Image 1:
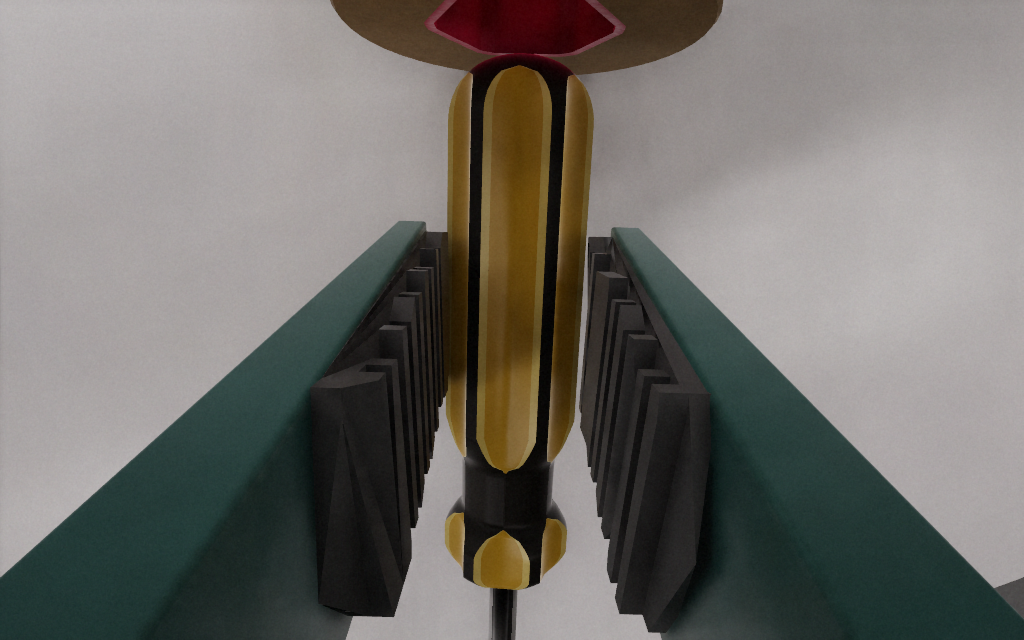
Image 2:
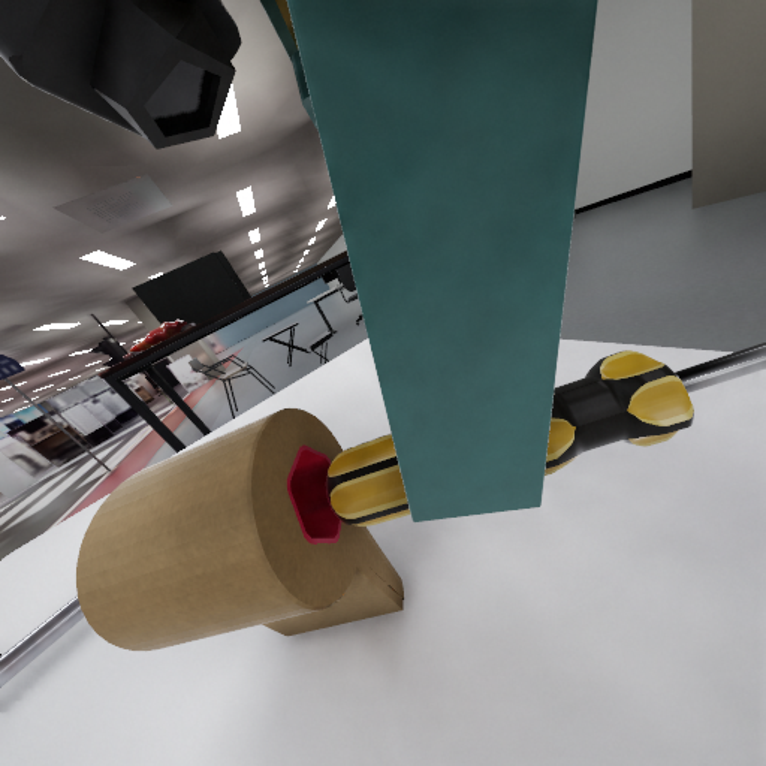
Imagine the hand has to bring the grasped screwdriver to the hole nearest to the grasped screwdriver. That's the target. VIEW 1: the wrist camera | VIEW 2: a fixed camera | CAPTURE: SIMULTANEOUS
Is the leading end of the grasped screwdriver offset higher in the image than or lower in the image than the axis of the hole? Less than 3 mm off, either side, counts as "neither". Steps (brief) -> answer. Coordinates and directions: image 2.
Leading end at [333, 494], hole at [319, 492]
Gap along the axis ≈ 3.2 mm
Pushed straight in, it lands at [323, 497]
Its miss has a component of 6.1 px toward the bottom of the picture
Scale that way ≈ 3.86 px/mm
Offset = 6.1 / 3.86 = 1.6 mm
Answer: neither

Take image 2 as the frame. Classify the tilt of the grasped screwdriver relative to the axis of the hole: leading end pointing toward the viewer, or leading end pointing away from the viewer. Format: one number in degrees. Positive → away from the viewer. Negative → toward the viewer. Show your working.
If it were straight, the grasped screwdriver would be seen about 62° from end-on
It's seen about 62° from end-on
Its tail end leans 62 - 62 = 0°
Answer: 0

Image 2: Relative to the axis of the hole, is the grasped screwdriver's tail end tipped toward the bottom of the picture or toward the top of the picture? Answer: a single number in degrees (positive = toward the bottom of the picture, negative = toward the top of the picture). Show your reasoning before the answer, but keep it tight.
Leading end at [333, 494]
50 mm back along its center line: [518, 434]
If it were straight, that would be at [517, 431]
The difference has a component of 3.1 px toward the bottom of the picture
At about 4.5 px/mm, that's 3.1 / 4.5 = 0.7 mm
Its tail end leans asin(0.7 / 50) = 1° that way, so its leading end points toward the top of the picture
Answer: 1

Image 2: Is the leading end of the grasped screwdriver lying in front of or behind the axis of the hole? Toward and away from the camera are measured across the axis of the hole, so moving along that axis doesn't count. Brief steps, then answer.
Image 2: leading end at [333, 494], hole at [319, 492]
Image 1: leading end at [523, 57], hole at [524, 27]
Let g be the gap along the axis, d the offset away from image 2's camera, and s the offset downward in image 2
s ≈ 1.6 mm
In image 2 it looks 3.4 mm out along the axis: 0.86 g + 0.51 d - 0.01 s = 3.4
In image 1 it looks 0.0 mm across the axis (right is positive): 0.76 d - 0.65 s = 0.0
Solving: g = 3.2 mm, d = 1.4 mm
Answer: behind
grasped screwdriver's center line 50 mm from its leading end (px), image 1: [510, 395]
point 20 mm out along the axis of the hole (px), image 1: [518, 181]
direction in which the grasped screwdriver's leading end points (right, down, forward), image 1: [0.03, -0.98, -0.22]
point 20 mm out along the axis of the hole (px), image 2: [386, 469]
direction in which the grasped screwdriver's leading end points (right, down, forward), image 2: [-0.91, 0.36, 0.20]
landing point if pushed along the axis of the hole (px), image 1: [524, 33]
